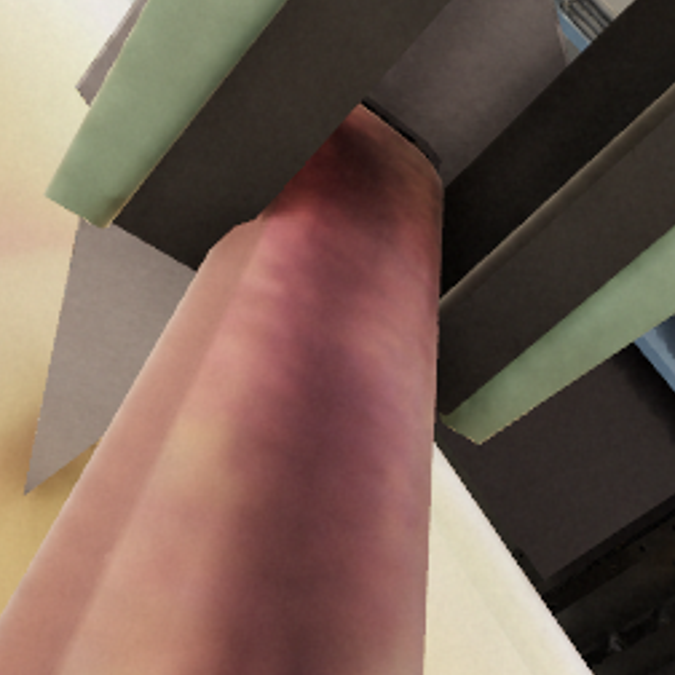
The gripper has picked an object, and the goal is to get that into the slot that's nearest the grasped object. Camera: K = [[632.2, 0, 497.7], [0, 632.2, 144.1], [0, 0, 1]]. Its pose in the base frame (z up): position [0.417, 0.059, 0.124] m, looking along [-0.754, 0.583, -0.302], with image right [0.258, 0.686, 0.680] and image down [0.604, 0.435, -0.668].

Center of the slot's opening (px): (354, 138)
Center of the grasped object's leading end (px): (365, 139)
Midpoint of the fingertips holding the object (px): (333, 238)
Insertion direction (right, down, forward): [-0.06, -0.46, 0.88]
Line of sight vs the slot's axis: 28 deg
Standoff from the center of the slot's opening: 3.9 mm
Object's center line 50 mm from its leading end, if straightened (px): (234, 631)

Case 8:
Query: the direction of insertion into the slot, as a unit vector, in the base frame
[-0.96, 0.27, 0.00]

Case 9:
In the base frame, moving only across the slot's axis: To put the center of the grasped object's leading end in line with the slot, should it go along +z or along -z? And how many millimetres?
-z, 2.6 mm

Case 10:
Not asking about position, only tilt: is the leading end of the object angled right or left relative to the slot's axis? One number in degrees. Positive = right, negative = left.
0

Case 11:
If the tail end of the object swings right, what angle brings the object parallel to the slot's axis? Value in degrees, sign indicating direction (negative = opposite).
0

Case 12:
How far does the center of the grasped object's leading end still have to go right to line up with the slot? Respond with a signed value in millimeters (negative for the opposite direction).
-1.4

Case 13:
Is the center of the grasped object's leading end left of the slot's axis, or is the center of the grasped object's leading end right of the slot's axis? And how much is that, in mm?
Right, 1.4 mm

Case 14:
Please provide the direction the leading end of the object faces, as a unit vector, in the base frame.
[-0.96, 0.27, 0.00]

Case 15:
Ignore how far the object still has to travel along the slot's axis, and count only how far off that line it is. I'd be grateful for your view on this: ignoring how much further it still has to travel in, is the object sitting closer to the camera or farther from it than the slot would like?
closer
